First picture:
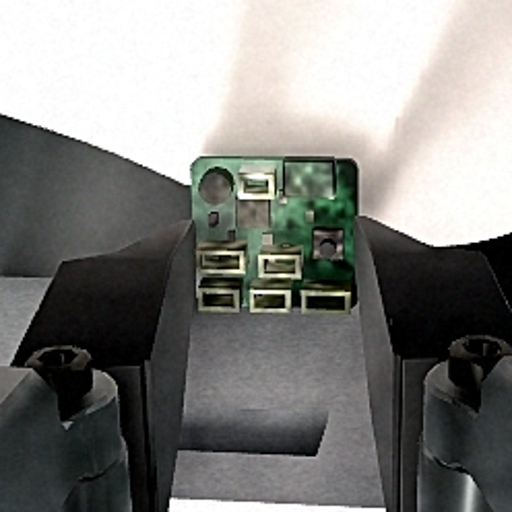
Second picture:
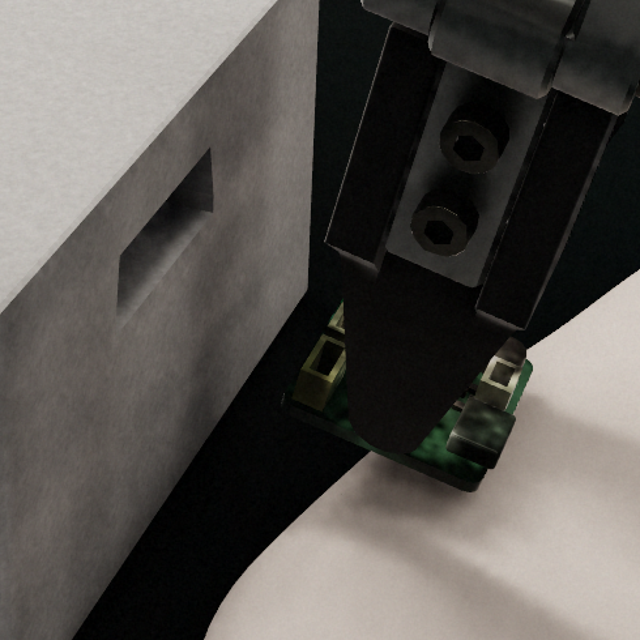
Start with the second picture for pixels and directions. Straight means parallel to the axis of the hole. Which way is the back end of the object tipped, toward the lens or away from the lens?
Away from the lens

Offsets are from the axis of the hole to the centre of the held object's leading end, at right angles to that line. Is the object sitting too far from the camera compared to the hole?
No

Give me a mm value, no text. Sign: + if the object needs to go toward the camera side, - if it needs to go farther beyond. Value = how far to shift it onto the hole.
-3.8

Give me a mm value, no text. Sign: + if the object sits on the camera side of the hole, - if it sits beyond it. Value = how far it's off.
3.8

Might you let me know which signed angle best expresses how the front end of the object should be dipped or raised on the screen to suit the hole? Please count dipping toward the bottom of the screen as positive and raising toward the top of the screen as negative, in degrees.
+10°

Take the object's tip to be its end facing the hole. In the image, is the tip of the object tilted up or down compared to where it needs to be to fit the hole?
up

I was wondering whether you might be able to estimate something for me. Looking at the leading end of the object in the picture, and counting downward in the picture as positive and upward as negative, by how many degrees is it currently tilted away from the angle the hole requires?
-10°

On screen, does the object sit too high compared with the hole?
No

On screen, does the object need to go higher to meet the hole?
Yes

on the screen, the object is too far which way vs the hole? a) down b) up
a
